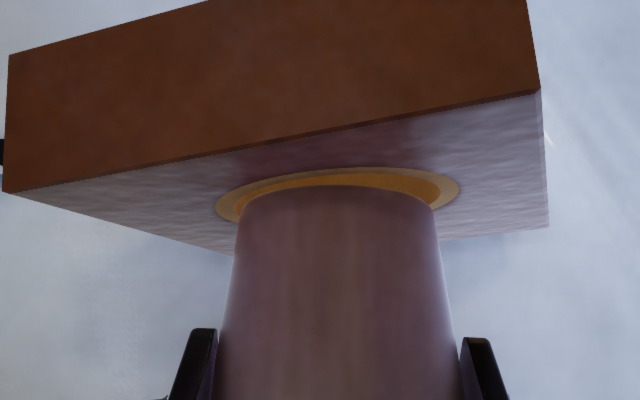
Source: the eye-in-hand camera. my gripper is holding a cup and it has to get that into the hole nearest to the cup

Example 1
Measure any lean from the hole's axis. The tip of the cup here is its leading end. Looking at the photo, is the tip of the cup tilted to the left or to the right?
To the right.
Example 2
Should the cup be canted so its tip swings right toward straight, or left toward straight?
Left
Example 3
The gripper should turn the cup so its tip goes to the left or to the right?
So the tip goes to the left.
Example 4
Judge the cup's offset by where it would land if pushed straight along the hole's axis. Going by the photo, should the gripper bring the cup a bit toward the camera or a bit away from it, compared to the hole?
A bit away from the camera, 5.8 mm.
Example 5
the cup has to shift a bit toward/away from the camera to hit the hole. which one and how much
away, 5.8 mm
